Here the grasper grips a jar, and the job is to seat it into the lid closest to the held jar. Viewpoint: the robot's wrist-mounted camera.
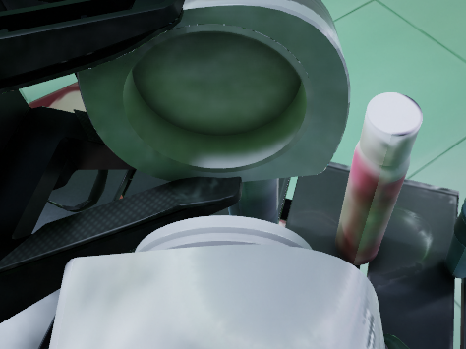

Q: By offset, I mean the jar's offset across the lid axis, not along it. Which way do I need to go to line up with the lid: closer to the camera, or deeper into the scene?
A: Closer to the camera.
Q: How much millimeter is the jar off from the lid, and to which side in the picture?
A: 3.6 mm to the right
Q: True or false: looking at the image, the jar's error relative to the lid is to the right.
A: True
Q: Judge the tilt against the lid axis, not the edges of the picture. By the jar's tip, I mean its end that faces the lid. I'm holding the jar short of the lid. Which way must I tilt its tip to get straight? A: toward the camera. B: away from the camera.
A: B
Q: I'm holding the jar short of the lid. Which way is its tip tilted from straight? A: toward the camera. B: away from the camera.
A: A
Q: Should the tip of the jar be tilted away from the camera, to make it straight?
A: Yes
